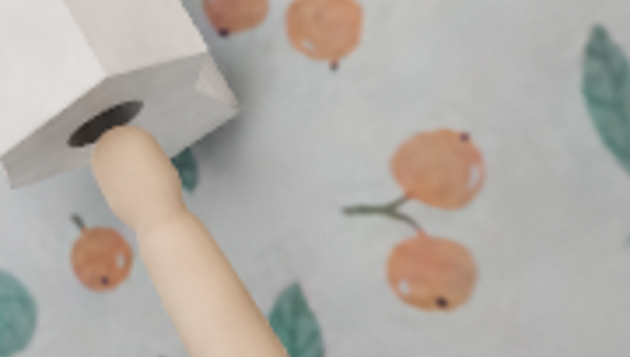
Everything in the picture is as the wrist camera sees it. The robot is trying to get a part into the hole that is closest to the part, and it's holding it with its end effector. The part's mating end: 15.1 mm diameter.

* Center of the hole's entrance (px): (105, 124)
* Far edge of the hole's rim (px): (111, 134)
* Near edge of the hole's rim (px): (99, 113)
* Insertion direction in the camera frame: [-0.50, -0.86, 0.11]
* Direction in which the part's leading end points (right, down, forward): [-0.46, -0.81, 0.37]
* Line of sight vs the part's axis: 60°
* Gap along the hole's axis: 4.7 mm
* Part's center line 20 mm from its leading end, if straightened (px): (159, 216)
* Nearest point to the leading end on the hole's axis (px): (115, 142)
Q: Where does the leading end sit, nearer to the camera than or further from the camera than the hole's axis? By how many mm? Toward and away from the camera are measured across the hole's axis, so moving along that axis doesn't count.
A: Can't tell exactly from this view: probably between 11.0 mm nearer and 1.0 mm further. A closer look or another angle would help.
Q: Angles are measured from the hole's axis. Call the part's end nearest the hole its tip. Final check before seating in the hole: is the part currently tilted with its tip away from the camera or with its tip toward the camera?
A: It is tilted with its tip 15° away from the camera.
